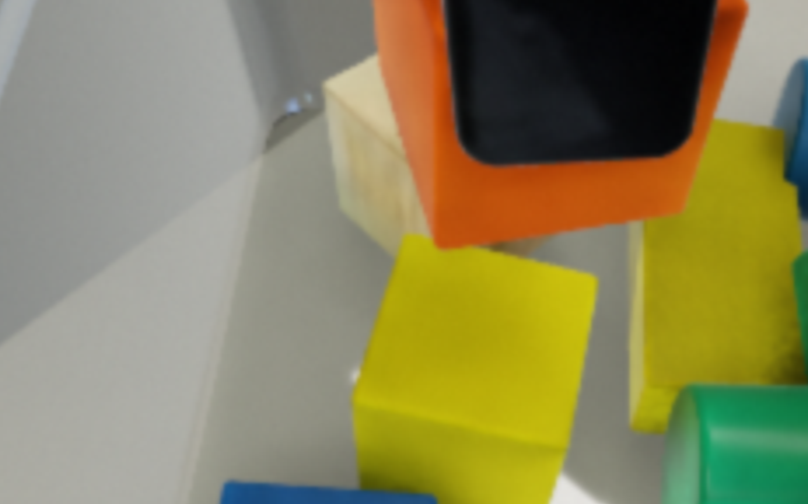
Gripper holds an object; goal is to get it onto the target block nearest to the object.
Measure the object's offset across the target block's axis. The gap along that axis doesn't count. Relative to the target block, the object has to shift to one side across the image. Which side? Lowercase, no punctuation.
left
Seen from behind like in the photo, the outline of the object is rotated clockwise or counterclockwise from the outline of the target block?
counterclockwise
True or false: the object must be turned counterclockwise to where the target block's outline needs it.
False
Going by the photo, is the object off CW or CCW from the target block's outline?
It's off 27° CCW.
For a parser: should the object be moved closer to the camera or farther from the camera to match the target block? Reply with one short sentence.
It should be moved closer to the camera.
